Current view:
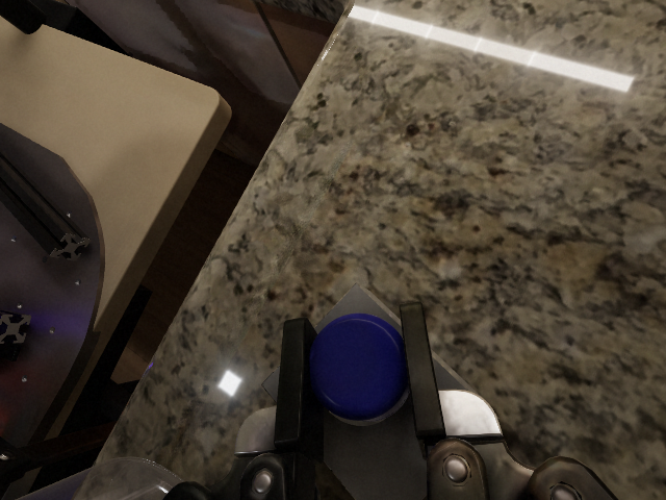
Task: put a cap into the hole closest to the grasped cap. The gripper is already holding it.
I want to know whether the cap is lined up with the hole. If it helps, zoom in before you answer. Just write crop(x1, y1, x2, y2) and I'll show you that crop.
crop(240, 210, 470, 440)
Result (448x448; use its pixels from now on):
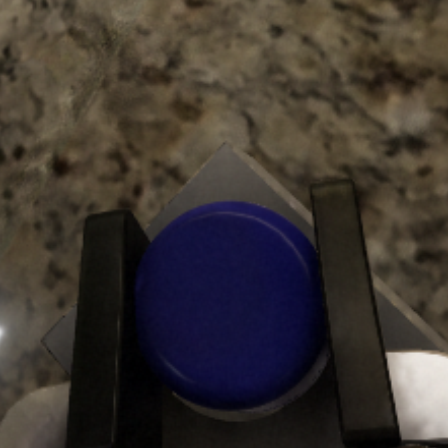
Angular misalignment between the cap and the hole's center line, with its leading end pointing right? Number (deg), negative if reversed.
0
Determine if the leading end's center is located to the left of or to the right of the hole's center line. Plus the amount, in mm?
right, 4.3 mm
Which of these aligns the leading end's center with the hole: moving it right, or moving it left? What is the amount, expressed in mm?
left, 4.3 mm
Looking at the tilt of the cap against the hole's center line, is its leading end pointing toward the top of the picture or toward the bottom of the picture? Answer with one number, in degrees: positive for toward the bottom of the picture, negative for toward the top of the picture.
14
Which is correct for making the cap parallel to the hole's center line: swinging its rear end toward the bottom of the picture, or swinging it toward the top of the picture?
down
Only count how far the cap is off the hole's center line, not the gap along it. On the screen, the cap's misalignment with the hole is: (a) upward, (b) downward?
(a) upward
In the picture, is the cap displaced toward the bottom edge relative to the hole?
No
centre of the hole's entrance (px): [230, 324]
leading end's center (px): [247, 317]
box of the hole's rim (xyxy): [144, 232, 320, 421]
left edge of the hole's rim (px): [144, 321]
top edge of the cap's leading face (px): [248, 231]
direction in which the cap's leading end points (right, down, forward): [0.24, 0.44, 0.87]
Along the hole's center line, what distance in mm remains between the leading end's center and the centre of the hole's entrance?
Unclear from nearly end-on: roughly 0 to 14 mm. A side view would help.
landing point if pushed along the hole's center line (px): [253, 312]
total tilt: 14 degrees
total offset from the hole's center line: 4.8 mm
